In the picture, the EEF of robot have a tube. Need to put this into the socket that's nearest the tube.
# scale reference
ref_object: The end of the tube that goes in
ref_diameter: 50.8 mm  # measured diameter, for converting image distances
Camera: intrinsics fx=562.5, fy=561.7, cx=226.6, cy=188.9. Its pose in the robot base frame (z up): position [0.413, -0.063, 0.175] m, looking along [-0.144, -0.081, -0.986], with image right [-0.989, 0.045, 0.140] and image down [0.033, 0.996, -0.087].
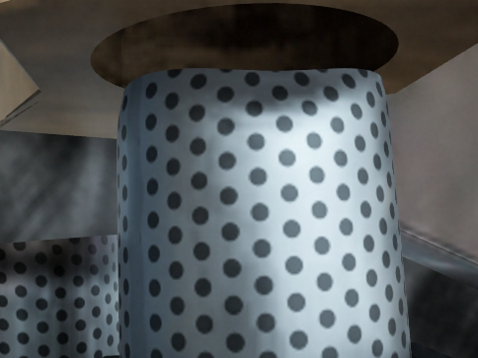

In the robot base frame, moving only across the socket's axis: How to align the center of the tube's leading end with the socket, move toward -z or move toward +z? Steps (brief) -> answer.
Move to the right ≈ -0.9 mm, along [-0.98, 0.00, 0.19]
Move away from the viewer ≈ -6.8 mm, along [-0.19, 0.00, -0.98]
z: -0.9 × 0.19 + -6.8 × -0.98 = 6.5 mm
Final answer: +z
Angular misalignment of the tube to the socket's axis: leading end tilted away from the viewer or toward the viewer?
away
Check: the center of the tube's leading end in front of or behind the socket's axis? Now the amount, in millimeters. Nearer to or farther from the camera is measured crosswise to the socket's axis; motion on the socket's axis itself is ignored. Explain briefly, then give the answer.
Leading end at x=249, y=98, socket at x=243, y=64
Gap along the axis ≈ 4.6 mm
Pushed straight in, it lands at x=248, y=75
Its miss has a component of 10.7 px away from the viewer
Scale that way ≈ 1.58 px/mm
Offset = 10.7 / 1.58 = 6.8 mm
Final answer: 6.8 mm behind
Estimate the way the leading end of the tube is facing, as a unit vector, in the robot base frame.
[0.00, -1.00, -0.03]
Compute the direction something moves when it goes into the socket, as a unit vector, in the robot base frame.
[0.00, -1.00, 0.00]
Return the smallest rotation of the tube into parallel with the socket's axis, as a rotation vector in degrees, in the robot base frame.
[-2, 0, 0]
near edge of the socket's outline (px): x=239, y=3
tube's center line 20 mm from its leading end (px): x=255, y=203
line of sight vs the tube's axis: 75 degrees
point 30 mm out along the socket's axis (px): x=251, y=232
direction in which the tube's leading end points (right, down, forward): [-0.05, -0.99, 0.11]
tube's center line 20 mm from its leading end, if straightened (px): x=254, y=203
